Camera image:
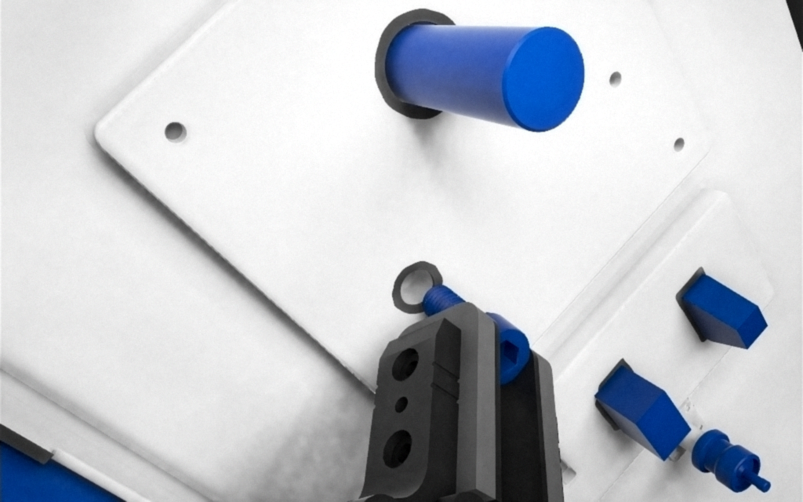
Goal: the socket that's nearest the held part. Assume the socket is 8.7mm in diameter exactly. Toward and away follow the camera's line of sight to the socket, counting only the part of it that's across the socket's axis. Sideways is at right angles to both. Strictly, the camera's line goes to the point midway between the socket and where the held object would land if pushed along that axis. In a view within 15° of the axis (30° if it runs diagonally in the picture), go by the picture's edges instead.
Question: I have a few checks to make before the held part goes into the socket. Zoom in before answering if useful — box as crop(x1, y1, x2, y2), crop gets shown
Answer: crop(380, 240, 490, 350)
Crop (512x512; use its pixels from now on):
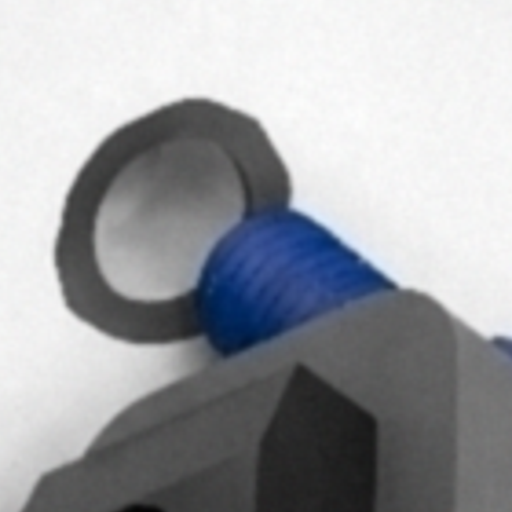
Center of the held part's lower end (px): [266, 284]
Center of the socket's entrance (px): [174, 223]
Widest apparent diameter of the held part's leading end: 164 px
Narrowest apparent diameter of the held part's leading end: 132 px
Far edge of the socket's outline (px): [234, 266]
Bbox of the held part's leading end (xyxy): [192, 208, 338, 360]
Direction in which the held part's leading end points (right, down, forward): [-0.41, -0.33, 0.85]
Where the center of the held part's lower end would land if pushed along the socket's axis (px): [255, 277]
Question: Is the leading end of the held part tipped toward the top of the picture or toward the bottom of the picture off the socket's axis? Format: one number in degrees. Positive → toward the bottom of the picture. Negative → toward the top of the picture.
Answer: -3
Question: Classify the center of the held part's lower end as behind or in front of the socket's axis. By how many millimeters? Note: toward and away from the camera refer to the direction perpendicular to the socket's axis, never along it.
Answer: 5.9 mm behind
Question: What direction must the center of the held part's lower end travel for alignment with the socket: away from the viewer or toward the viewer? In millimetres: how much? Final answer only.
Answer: 5.9 mm toward
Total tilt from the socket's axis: 3°
